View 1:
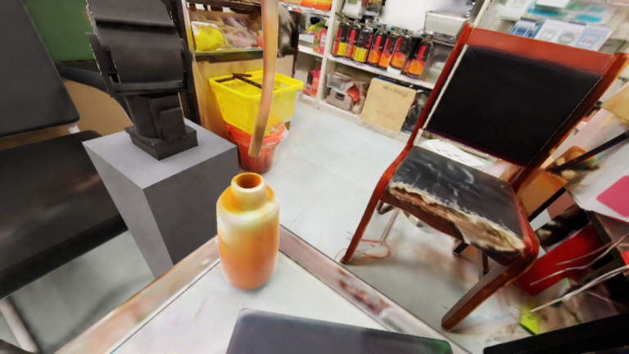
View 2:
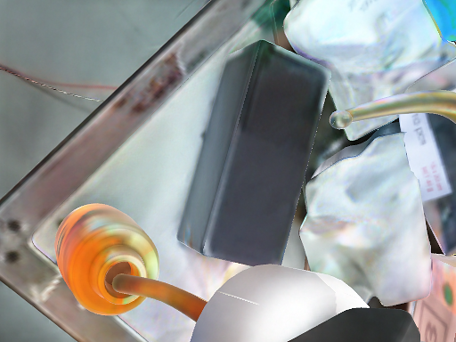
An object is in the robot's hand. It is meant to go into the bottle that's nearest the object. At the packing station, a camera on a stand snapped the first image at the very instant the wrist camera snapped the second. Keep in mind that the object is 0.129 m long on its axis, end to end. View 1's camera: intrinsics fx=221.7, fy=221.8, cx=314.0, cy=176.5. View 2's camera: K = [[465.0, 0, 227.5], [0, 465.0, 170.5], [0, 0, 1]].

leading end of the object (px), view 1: (254, 154)
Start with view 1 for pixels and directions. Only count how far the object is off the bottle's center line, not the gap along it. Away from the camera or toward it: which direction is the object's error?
Away from the camera.
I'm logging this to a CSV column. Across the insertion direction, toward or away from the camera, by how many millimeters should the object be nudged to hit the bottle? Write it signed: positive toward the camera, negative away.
4
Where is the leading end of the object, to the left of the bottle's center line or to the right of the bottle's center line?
right
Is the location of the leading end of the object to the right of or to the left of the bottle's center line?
right
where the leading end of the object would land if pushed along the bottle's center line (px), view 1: (254, 177)
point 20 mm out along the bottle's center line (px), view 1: (248, 154)
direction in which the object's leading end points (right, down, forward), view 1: [-0.27, 0.65, 0.71]
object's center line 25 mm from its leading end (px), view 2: (146, 293)
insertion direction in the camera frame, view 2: [-0.38, -0.02, 0.92]
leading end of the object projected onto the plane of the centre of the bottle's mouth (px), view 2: (113, 272)
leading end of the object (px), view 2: (120, 282)
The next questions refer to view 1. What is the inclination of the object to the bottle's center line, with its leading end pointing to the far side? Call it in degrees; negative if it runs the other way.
10
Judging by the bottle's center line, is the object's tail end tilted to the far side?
no
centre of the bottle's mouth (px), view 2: (123, 279)
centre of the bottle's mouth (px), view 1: (248, 181)
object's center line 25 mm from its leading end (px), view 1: (257, 120)
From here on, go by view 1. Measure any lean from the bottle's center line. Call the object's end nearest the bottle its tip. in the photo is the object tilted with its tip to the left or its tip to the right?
left
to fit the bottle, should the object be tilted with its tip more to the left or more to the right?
right
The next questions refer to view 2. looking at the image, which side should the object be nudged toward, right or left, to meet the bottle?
right
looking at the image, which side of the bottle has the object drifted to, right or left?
left
